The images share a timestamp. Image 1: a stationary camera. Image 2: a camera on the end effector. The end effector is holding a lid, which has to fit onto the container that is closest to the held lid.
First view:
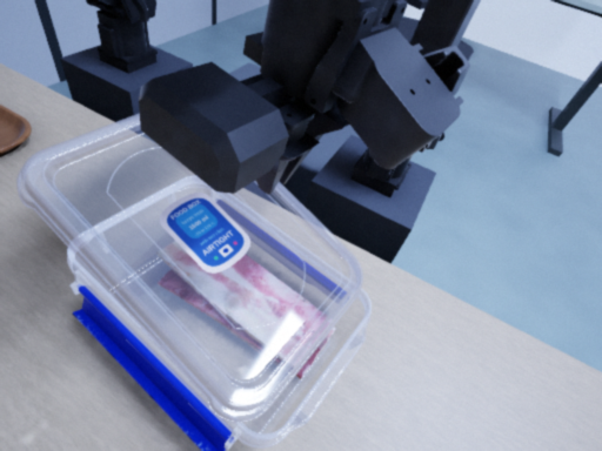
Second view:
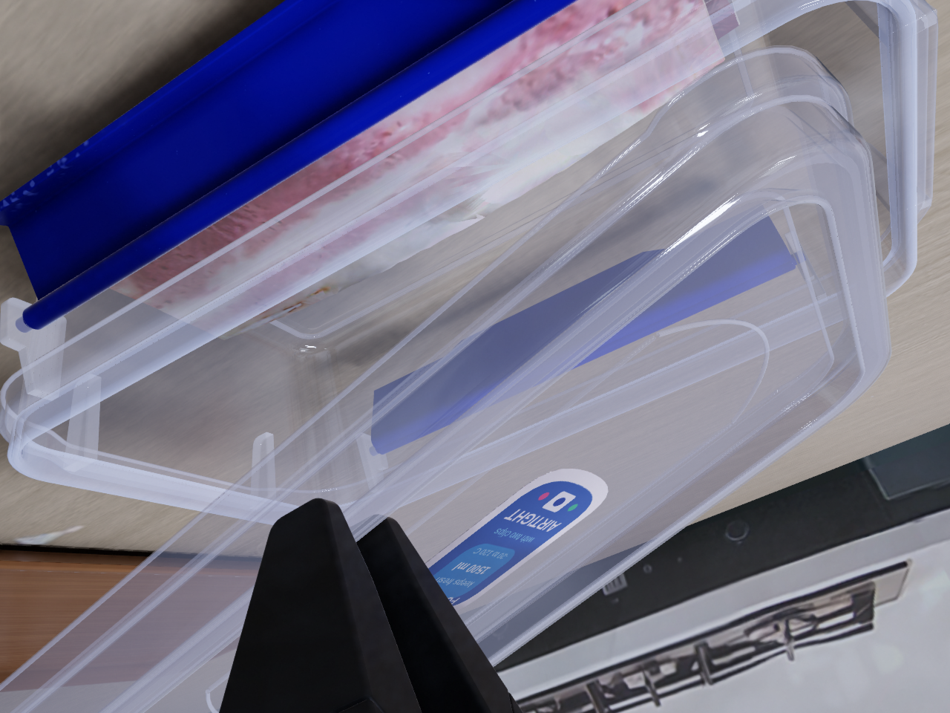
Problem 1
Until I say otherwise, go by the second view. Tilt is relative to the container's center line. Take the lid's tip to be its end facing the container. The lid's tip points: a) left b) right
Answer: a
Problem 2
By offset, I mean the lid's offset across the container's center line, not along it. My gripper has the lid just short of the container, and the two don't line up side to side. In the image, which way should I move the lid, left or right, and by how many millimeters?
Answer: Right, 14.3 mm
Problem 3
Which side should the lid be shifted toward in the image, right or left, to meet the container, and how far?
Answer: Right, 14.3 mm
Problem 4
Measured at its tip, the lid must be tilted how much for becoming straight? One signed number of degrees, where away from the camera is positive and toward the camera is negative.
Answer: -6°
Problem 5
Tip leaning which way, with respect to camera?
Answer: Away from the camera.
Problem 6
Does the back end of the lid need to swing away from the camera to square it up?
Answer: Yes
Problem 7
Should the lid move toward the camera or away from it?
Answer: toward
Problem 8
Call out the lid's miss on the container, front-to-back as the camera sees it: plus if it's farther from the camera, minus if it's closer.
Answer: +5.7 mm
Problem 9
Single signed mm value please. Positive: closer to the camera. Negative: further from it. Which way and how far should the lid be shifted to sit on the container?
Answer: 5.7
